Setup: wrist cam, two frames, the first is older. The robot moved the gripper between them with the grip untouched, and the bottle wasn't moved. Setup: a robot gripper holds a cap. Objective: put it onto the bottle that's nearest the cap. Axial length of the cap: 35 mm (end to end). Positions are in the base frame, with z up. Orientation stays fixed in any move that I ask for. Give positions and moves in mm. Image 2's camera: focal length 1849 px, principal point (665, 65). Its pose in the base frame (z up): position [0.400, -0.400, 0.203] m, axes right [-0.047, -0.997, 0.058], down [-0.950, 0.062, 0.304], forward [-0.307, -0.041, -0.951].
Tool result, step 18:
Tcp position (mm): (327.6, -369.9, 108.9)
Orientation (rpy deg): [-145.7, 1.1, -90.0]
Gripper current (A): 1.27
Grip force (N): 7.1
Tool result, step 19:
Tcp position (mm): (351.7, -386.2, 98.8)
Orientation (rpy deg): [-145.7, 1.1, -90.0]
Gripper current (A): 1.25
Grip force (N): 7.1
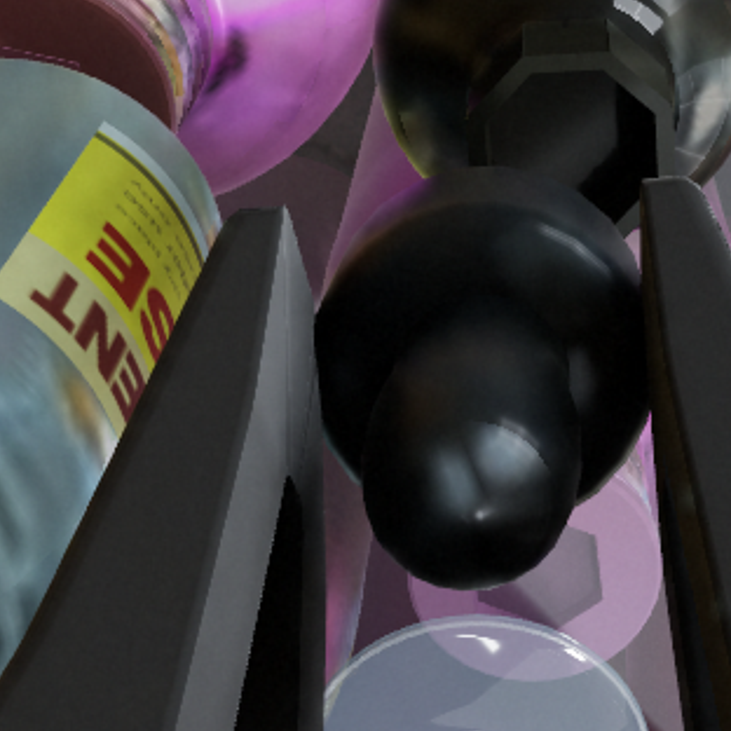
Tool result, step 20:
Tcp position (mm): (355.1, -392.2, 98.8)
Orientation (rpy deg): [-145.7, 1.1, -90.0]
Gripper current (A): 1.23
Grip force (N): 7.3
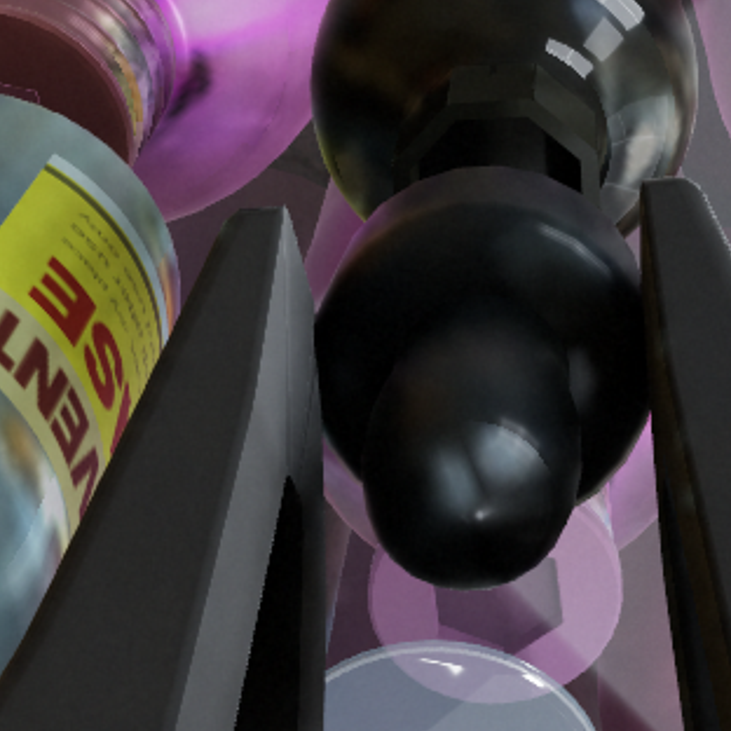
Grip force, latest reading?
7.3 N
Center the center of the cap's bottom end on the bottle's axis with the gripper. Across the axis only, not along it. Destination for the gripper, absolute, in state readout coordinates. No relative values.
(356.7, -392.4, 98.8)
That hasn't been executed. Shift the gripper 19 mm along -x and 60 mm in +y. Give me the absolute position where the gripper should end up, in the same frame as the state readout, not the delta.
(336.1, -332.2, 98.8)
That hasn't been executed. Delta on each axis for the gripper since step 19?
(3.4, -6.0, 0.0)
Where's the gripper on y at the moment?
-392.2
